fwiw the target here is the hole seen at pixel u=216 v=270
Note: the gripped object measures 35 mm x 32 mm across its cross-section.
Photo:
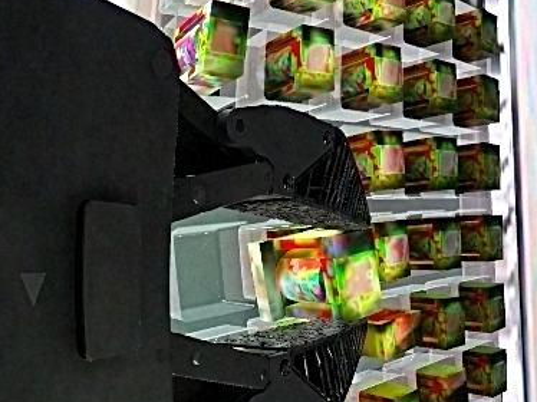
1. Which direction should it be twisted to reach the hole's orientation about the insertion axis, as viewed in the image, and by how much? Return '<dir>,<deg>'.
clockwise,5

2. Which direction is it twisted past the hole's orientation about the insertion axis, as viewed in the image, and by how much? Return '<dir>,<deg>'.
counterclockwise,5

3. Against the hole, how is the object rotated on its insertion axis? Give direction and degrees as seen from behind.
Anticlockwise 5°

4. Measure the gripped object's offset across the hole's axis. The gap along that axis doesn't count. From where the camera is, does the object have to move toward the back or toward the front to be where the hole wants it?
front

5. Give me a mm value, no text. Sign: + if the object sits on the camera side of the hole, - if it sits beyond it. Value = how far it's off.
-22.1

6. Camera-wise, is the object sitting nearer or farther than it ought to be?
farther
